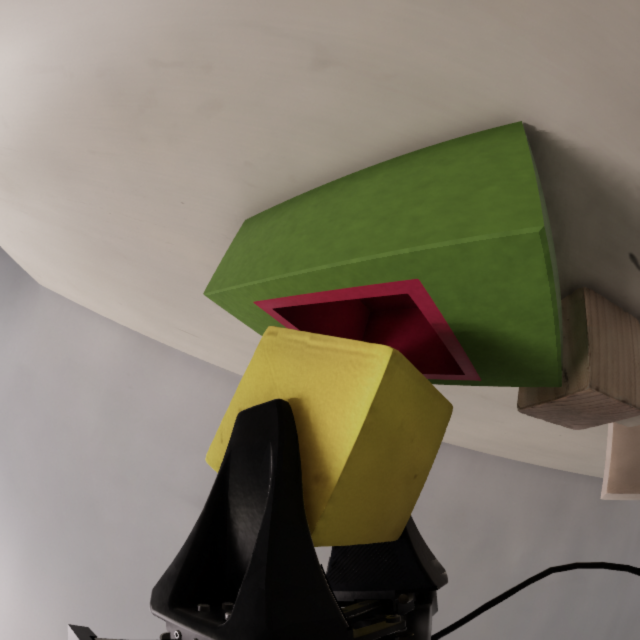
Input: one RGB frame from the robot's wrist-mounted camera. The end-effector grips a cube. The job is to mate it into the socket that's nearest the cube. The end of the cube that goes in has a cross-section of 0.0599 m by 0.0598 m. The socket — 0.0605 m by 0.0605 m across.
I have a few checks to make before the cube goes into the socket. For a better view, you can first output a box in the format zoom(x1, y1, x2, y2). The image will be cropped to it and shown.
zoom(250, 290, 560, 600)
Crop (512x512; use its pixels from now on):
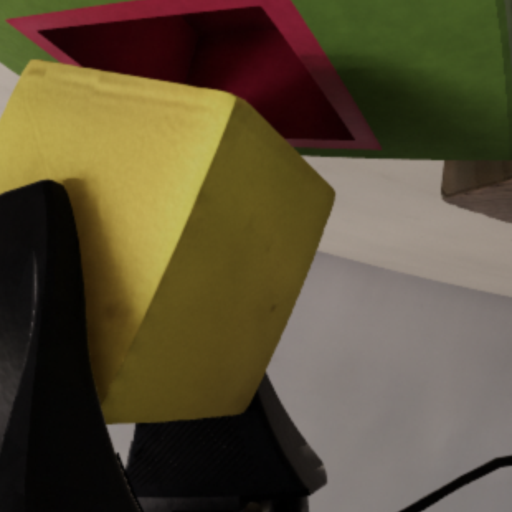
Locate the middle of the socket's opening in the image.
[202, 88]
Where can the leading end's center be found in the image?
[189, 128]
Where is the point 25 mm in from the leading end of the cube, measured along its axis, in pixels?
[148, 225]
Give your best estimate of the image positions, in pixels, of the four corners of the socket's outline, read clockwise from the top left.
[35, 30], [259, 4], [356, 140], [169, 133]
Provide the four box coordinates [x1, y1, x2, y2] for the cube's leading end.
[29, 57, 338, 192]
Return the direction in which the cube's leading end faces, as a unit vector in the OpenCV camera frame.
[0.40, -0.87, 0.28]
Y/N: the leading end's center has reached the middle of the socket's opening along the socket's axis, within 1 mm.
no
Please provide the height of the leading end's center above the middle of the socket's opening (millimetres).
10.0
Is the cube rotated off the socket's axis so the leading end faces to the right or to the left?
right
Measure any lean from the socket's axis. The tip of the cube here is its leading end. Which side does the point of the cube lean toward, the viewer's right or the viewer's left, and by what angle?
The viewer's right, 5.9°
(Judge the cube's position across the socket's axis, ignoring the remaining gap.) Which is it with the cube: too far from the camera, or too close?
Too far from the camera, 2.8 mm.
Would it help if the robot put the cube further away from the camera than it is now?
No
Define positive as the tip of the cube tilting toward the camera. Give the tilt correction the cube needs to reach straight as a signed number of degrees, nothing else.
-6.5
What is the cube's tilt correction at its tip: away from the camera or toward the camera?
The tip needs 6.5° away from the camera.
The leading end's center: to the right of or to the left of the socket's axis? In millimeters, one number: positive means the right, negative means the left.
-0.2
